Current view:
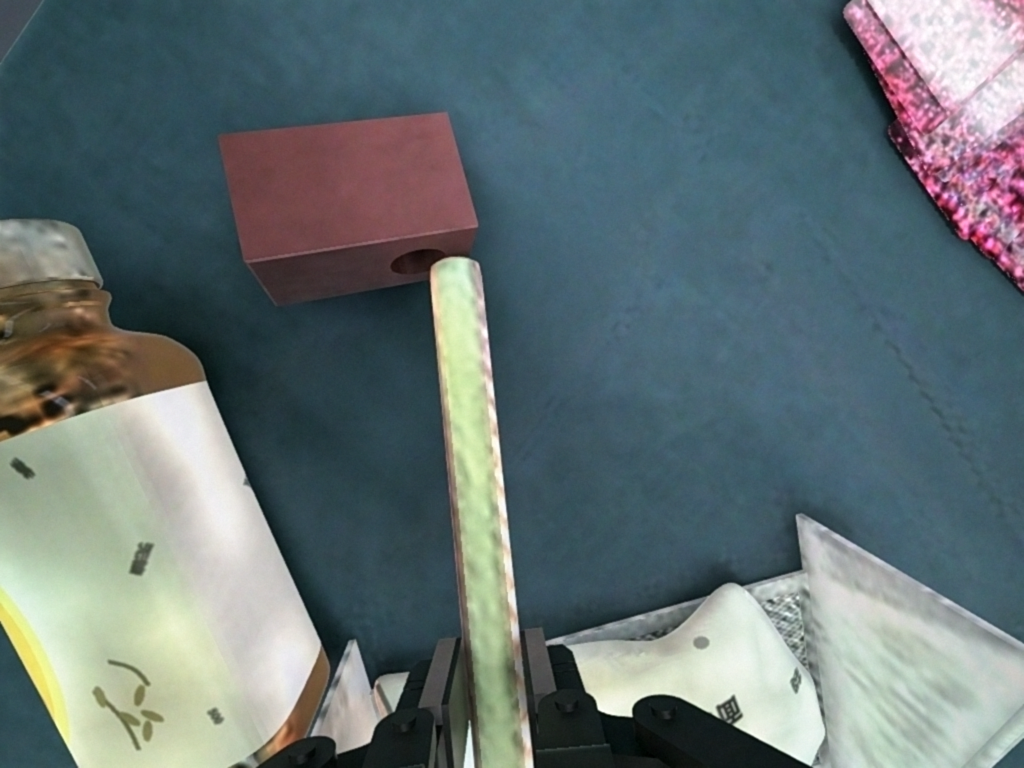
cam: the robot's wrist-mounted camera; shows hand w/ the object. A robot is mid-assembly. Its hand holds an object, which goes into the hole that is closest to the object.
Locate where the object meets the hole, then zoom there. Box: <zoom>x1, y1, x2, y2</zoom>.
<zoom>310, 190, 550, 430</zoom>
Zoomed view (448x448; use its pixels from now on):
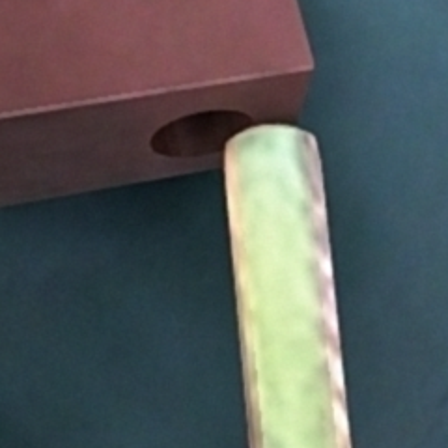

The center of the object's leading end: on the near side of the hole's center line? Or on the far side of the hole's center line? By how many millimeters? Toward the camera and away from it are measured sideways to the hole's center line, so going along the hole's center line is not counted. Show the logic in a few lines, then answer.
Leading end at (270, 137), hole at (202, 134)
Gap along the axis ≈ 3.8 mm
Pushed straight in, it lands at (264, 115)
Its miss has a component of 4.4 px to the near side
Scale that way ≈ 2.51 px/mm
Offset = 4.4 / 2.51 = 1.8 mm
So: Near side, 1.8 mm

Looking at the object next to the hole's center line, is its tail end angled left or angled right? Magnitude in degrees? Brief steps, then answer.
Leading end at (270, 137)
30 mm back along its center line: (288, 319)
If it were straight, that would be at (317, 312)
The difference has a component of 29.5 px left
At about 6.33 px/mm, that's 29.5 / 6.33 = 4.7 mm
Its tail end leans asin(4.7 / 30) = 9° that way, so its leading end points right
So: Left, 9°

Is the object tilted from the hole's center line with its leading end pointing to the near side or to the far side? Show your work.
If it were straight, the object would be seen about 68° from end-on
It's seen about 70° from end-on
Its tail end leans 70 - 68 = 2° to the far side, so its leading end points to the near side
So: Near side
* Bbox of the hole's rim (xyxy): [149, 109, 255, 157]
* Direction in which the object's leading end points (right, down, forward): [-0.11, -0.99, 0.10]
